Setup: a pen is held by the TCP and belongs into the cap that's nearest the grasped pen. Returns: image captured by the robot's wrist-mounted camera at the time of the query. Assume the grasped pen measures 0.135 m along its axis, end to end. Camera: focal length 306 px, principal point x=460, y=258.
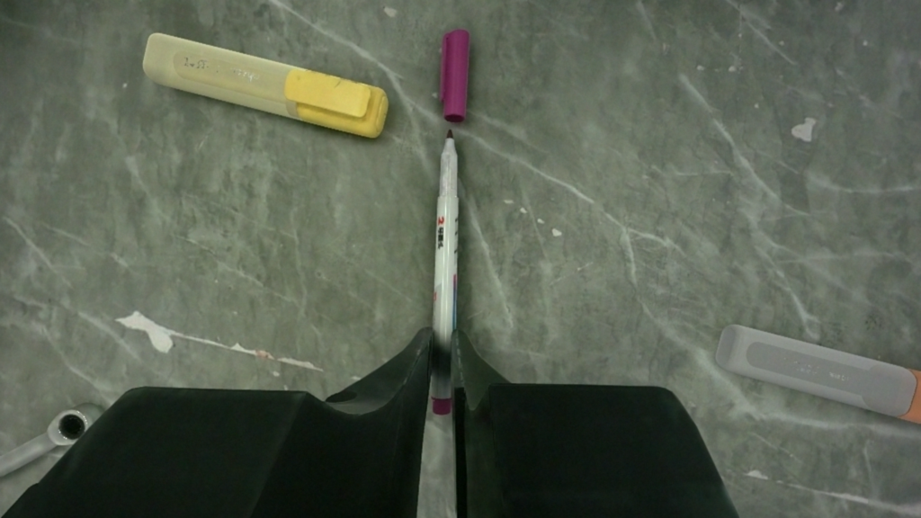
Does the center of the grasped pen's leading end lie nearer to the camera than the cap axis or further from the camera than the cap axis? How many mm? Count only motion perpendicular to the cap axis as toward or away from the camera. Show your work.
Leading end at x=450, y=129, cap at x=454, y=118
Gap along the axis ≈ 6.3 mm
Pushed straight in, it lands at x=450, y=116
Its miss has a component of 1.7 px nearer to the camera
Scale that way ≈ 0.86 px/mm
Offset = 1.7 / 0.86 = 2.0 mm
Final answer: 2.0 mm nearer

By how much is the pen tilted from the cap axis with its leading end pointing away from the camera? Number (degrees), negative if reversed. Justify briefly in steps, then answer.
If it were straight, the pen would be seen about 69° from end-on
It's seen about 62° from end-on
Its rear end leans 69 - 62 = 7° nearer to the camera, so its leading end points further from the camera
Final answer: 7

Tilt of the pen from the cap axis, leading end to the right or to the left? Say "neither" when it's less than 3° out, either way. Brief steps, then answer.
Leading end at x=450, y=129
50 mm back along its center line: x=447, y=228
If it were straight, that would be at x=445, y=229
The difference has a component of 1.4 px to the right
At about 2.03 px/mm, that's 1.4 / 2.03 = 0.7 mm
Its rear end leans asin(0.7 / 50) = 1° that way, so its leading end points to the left
Final answer: neither
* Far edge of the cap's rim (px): x=454, y=122
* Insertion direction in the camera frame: [0.04, -1.00, -0.03]
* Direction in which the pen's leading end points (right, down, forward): [0.02, -1.00, 0.09]
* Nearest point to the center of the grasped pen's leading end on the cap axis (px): x=453, y=131
